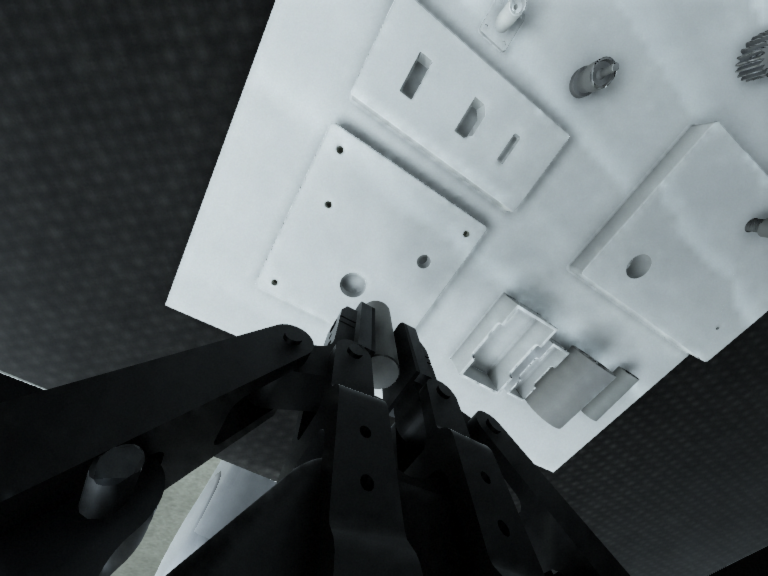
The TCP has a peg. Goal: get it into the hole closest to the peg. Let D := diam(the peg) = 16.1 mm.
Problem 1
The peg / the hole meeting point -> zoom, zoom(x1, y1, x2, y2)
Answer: zoom(300, 240, 460, 400)
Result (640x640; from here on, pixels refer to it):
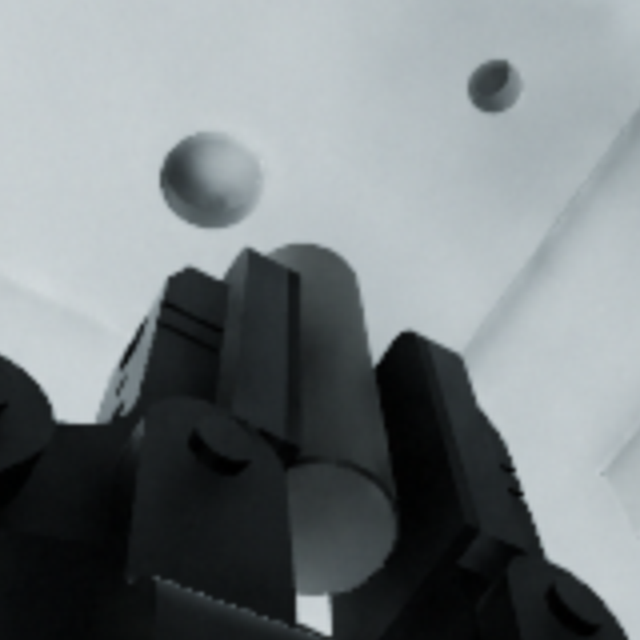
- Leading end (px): (301, 295)
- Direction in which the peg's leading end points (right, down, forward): [-0.06, -0.36, 0.93]
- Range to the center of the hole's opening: 17.7 cm
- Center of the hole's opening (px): (212, 181)
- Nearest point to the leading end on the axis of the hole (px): (199, 275)
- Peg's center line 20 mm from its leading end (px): (305, 370)
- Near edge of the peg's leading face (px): (304, 241)

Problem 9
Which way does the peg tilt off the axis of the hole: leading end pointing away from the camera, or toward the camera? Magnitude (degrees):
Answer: 0 degrees
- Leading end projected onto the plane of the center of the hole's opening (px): (295, 198)
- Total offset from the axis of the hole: 14.1 mm
